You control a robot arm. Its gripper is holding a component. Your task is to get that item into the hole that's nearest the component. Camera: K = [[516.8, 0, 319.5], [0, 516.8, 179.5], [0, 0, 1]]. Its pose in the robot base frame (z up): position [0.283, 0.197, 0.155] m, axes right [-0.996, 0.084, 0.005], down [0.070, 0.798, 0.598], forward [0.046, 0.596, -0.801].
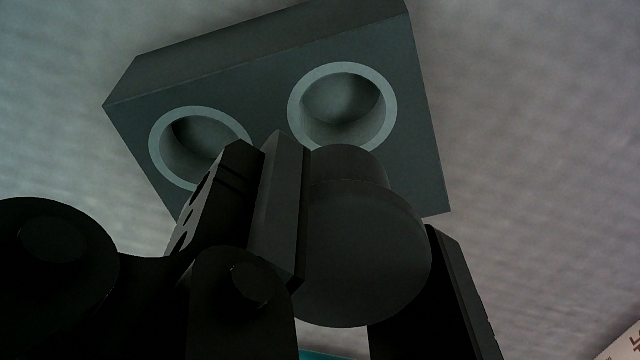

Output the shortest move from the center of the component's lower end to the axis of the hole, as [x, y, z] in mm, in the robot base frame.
[-2.0, 0.4, 0.0]
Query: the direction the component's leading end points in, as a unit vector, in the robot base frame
[0.01, 0.08, -1.00]
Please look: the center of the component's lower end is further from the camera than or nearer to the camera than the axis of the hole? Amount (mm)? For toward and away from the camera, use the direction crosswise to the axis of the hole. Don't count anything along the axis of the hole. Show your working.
Leading end at (338, 184), hole at (341, 113)
Gap along the axis ≈ 31.6 mm
Pushed straight in, it lands at (334, 112)
Its miss has a component of 1.3 px nearer to the camera
Scale that way ≈ 3.29 px/mm
Offset = 1.3 / 3.29 = 0.4 mm
Answer: 0.4 mm nearer
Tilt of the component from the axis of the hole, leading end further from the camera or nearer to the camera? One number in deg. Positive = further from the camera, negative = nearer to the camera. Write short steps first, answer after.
If it were straight, the component would be seen about 37° from end-on
It's seen about 32° from end-on
Its back end leans 37 - 32 = 5° nearer to the camera, so its leading end points further from the camera
Answer: 5
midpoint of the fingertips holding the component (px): (339, 239)
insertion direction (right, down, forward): [-0.01, -0.60, 0.80]
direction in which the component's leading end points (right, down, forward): [0.00, -0.53, 0.85]
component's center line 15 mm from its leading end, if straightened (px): (341, 230)
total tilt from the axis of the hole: 5 degrees
